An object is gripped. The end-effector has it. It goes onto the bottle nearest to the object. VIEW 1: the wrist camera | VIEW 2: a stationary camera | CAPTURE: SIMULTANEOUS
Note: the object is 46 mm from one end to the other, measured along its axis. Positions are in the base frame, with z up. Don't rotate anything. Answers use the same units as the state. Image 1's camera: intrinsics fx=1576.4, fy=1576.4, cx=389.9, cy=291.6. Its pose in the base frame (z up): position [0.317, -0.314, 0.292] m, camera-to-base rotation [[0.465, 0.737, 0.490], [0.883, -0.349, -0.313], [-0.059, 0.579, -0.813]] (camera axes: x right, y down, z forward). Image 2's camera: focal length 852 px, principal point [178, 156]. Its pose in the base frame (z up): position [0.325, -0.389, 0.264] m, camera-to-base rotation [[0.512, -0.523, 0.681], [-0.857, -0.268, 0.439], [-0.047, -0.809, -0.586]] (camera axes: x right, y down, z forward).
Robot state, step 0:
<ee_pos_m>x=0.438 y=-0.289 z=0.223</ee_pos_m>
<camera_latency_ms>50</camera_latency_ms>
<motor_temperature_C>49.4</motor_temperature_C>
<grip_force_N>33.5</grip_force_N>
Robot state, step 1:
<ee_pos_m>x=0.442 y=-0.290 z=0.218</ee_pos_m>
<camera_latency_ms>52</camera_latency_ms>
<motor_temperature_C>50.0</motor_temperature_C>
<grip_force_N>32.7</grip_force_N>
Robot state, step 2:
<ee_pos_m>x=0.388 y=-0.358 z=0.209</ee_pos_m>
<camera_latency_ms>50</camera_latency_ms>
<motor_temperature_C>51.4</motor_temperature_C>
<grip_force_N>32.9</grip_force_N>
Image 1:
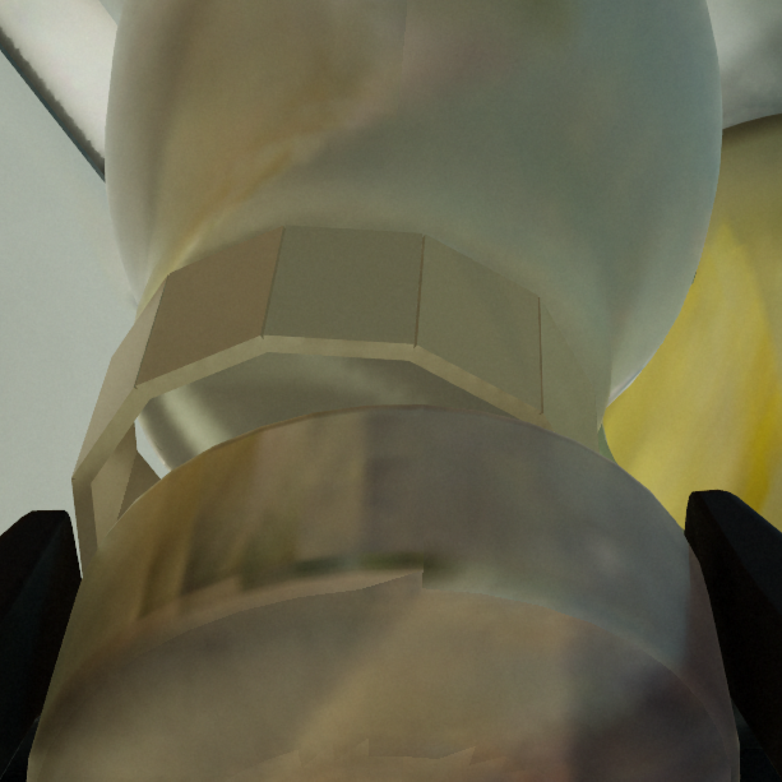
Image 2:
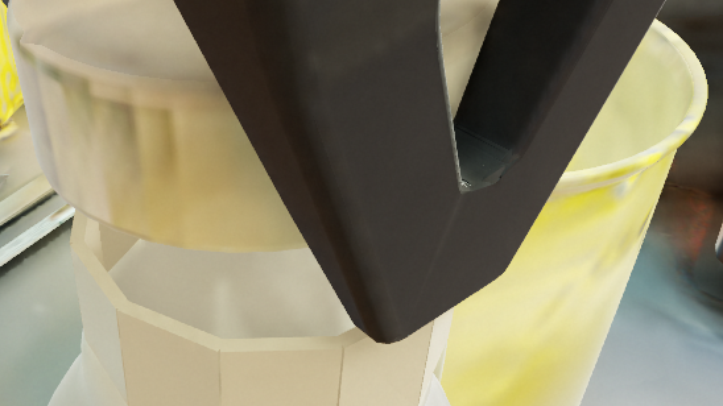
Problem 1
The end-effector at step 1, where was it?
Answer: x=0.442 y=-0.290 z=0.218
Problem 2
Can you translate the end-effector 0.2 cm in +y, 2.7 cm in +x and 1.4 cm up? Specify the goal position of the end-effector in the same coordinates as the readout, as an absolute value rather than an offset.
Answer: x=0.415 y=-0.356 z=0.223
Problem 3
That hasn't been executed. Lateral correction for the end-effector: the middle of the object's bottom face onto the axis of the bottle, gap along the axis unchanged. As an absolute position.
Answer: x=0.384 y=-0.361 z=0.209
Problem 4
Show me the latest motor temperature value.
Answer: 51.4 C
